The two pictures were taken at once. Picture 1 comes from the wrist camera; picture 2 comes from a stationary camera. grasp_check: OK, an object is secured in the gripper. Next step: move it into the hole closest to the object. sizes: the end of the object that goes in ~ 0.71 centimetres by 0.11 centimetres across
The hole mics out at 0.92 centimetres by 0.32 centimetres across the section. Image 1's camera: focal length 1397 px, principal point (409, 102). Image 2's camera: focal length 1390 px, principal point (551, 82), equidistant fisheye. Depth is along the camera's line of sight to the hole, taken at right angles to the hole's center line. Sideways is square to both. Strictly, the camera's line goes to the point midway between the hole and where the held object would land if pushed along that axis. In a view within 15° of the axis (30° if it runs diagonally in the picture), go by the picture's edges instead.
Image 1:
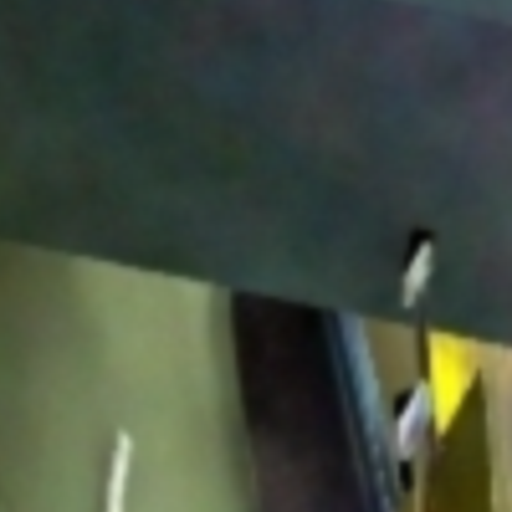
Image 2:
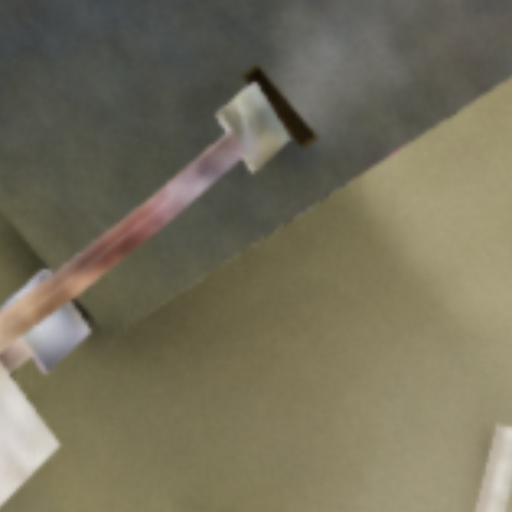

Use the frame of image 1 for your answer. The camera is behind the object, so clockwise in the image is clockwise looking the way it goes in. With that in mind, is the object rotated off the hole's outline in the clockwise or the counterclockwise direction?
It's rotated off in the clockwise direction.

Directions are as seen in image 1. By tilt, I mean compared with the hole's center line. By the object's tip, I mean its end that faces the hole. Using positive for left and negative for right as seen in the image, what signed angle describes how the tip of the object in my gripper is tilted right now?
5.0°

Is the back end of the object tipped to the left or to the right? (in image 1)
right
